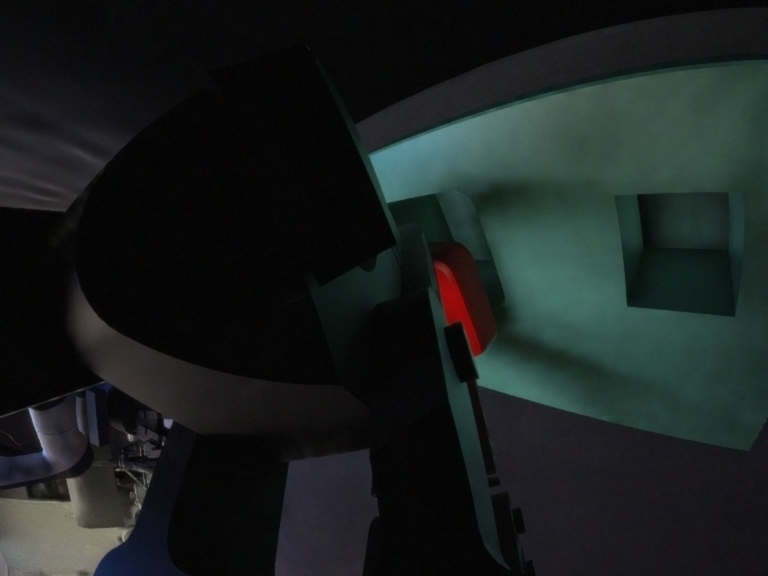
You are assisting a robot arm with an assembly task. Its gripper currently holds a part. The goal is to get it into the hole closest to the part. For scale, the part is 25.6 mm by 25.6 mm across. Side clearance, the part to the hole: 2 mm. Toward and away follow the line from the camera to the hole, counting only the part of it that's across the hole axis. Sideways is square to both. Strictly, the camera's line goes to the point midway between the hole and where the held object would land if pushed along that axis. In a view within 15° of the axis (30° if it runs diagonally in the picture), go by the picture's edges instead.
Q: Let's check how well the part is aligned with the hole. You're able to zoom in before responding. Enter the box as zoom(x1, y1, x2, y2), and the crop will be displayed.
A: zoom(280, 80, 600, 400)
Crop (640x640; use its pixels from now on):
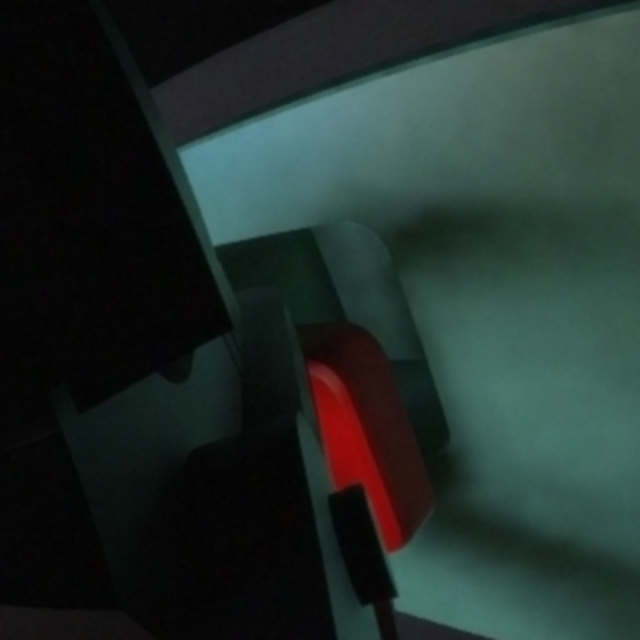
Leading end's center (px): [325, 418]
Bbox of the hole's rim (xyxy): [190, 214, 458, 461]
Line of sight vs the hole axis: 51°
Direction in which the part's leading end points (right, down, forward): [0.66, -0.56, 0.49]
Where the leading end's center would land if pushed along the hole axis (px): [347, 396]
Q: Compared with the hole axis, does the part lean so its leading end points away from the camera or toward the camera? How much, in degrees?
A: Away, 1°
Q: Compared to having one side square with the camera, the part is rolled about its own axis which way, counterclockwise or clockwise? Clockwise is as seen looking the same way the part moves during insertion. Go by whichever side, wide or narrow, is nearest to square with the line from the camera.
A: Clockwise
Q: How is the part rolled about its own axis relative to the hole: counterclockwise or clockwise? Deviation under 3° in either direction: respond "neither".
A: neither
